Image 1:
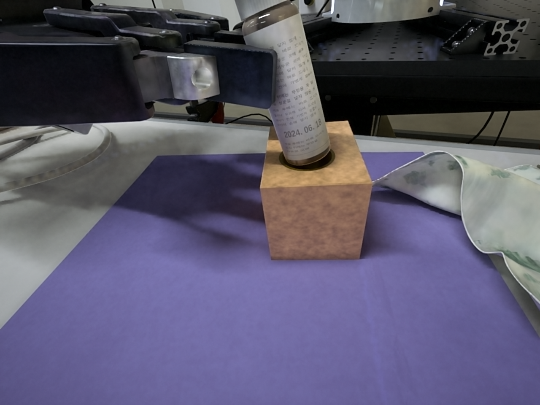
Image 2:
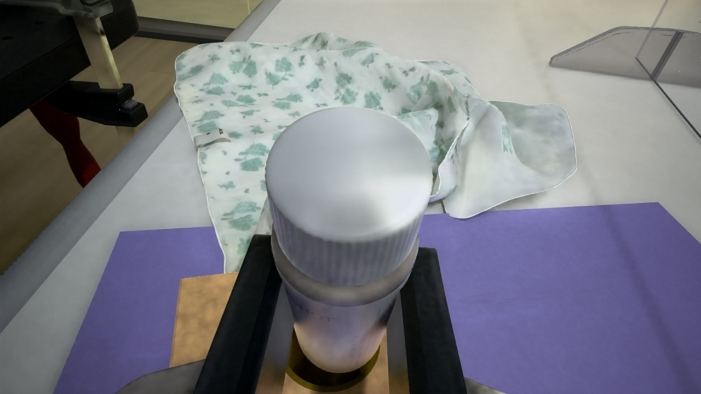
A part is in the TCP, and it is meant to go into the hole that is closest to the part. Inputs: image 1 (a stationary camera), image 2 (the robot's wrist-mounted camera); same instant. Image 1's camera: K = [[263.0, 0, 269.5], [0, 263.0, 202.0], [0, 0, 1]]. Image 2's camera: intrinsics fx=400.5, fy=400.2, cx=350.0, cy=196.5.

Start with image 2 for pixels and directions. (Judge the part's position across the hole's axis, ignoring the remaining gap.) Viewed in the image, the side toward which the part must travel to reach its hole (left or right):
Left

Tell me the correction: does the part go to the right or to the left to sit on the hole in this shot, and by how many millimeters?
To the left, 3 millimeters

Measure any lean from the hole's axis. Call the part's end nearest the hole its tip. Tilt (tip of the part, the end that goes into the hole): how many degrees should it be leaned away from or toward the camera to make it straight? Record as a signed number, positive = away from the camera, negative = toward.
-14.4°

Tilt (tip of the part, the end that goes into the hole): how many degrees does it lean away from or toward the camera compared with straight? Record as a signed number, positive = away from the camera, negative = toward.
14.4°

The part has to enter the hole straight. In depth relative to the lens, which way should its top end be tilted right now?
Away from the lens

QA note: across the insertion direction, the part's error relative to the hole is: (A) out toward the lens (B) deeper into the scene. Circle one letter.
B

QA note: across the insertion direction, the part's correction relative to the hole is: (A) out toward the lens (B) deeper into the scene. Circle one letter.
A
